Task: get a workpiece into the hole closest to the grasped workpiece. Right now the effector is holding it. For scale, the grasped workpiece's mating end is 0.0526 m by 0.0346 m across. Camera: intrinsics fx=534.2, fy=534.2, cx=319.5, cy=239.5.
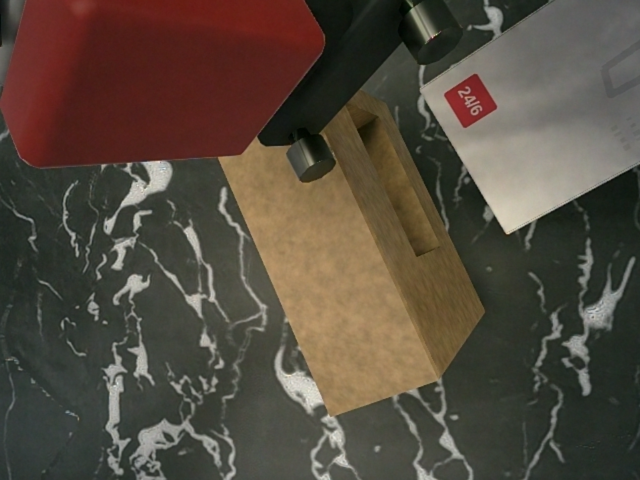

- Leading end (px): (466, 165)
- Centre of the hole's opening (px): (395, 179)
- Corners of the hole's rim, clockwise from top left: (343, 100), (378, 116), (441, 247), (416, 257)
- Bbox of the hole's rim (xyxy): [343, 100, 441, 257]
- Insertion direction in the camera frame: [-0.81, 0.42, 0.40]
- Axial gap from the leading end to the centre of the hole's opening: 21 mm
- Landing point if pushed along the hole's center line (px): (409, 194)
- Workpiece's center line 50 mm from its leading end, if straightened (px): (623, 85)
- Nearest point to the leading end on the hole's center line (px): (454, 148)
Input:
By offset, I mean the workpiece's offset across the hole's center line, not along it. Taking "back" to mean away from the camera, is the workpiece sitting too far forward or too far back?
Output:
too far back
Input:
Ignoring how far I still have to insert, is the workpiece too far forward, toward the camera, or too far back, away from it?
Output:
It's too far back.
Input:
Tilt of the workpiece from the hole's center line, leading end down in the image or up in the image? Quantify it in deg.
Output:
Down, 4°
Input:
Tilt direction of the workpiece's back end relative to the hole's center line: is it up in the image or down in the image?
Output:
Up
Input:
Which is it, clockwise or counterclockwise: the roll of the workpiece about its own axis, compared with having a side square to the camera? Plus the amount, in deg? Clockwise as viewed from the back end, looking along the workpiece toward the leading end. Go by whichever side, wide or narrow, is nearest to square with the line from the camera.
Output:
Clockwise, 8°
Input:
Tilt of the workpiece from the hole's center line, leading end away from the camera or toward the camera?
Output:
Toward
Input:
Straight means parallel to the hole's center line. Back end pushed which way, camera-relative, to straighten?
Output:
Toward the camera.
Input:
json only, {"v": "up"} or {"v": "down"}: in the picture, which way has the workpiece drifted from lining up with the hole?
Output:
{"v": "down"}
